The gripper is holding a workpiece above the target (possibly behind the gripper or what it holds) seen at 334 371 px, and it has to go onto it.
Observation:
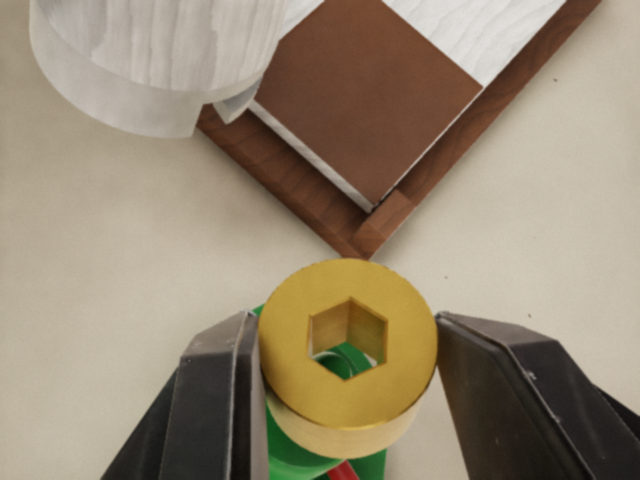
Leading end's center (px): (343, 377)
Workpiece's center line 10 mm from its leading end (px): (345, 355)
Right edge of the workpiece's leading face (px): (423, 376)
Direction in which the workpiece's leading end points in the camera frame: [0.00, 0.51, 0.86]
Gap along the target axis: 5.4 mm
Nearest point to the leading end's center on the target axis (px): (345, 361)
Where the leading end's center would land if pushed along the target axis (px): (332, 386)
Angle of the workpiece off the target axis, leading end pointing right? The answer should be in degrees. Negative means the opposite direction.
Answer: +18
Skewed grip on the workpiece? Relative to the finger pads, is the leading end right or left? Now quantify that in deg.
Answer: 0°
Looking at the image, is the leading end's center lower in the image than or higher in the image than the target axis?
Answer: Lower
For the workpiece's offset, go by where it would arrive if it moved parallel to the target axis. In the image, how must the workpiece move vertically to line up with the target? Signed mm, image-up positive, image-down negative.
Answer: +2.8 mm
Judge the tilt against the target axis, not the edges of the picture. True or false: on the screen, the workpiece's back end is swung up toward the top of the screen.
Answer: True
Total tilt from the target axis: 19°
